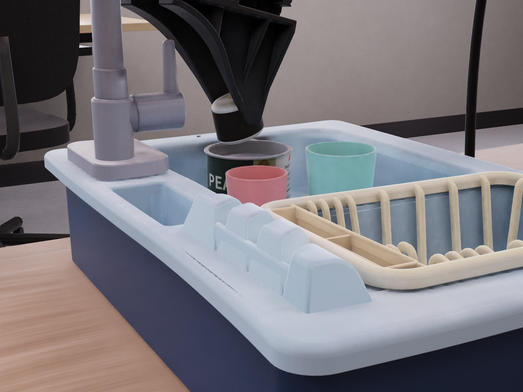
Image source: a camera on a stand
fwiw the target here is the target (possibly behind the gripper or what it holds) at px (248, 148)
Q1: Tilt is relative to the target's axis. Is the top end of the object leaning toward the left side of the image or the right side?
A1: Left side
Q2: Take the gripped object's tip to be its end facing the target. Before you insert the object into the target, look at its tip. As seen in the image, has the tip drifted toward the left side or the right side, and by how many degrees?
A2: The right side, 12 degrees
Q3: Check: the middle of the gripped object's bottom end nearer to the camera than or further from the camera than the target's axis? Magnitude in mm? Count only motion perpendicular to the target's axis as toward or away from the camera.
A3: Hard to tell from this view: probably between 14.0 mm nearer and 1.0 mm further. A closer look or another angle would help.
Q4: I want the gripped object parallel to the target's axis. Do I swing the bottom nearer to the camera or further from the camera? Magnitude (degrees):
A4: 9° nearer
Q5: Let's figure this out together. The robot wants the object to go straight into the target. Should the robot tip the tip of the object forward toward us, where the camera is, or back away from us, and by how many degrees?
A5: Forward toward us, 9 degrees.
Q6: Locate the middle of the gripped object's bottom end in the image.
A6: (242, 137)
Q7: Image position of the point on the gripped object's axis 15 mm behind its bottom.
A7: (237, 119)
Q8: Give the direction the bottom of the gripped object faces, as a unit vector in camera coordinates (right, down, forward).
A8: [0.21, 0.89, 0.40]
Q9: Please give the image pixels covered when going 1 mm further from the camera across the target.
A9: 0.3
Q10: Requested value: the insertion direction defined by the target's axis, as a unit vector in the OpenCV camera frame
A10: [0.01, 0.96, 0.27]
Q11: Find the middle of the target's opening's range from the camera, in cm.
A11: 62.0 cm
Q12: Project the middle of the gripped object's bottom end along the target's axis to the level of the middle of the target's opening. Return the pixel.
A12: (242, 149)
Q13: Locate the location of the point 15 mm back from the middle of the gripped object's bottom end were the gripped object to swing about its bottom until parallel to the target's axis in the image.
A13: (241, 117)
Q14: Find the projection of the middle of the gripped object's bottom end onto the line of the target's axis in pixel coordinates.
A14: (248, 137)
